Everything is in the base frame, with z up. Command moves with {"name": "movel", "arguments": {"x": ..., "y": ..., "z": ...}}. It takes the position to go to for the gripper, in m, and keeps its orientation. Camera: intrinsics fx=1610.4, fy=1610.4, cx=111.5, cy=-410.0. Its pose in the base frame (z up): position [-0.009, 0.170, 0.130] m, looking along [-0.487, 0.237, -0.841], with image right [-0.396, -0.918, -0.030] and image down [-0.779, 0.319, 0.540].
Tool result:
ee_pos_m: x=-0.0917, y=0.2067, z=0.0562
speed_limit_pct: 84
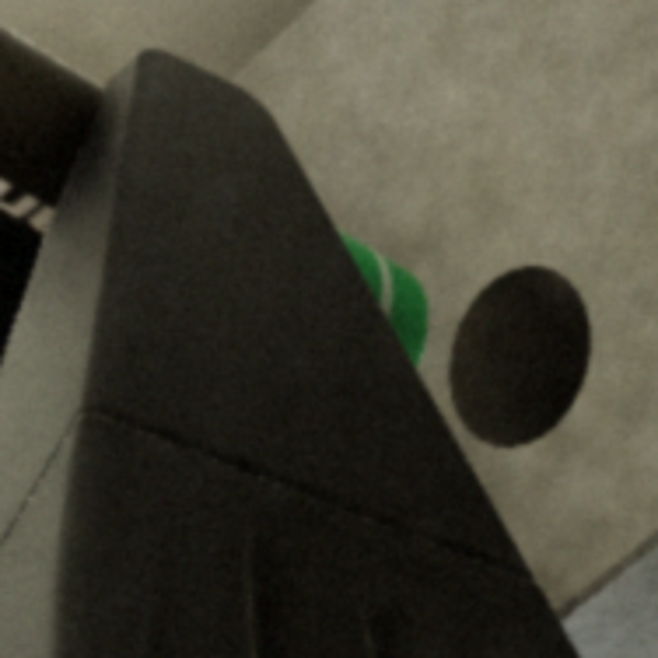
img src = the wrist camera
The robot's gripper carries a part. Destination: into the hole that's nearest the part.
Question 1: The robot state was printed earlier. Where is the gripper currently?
x=-0.0917, y=0.2067, z=0.0562
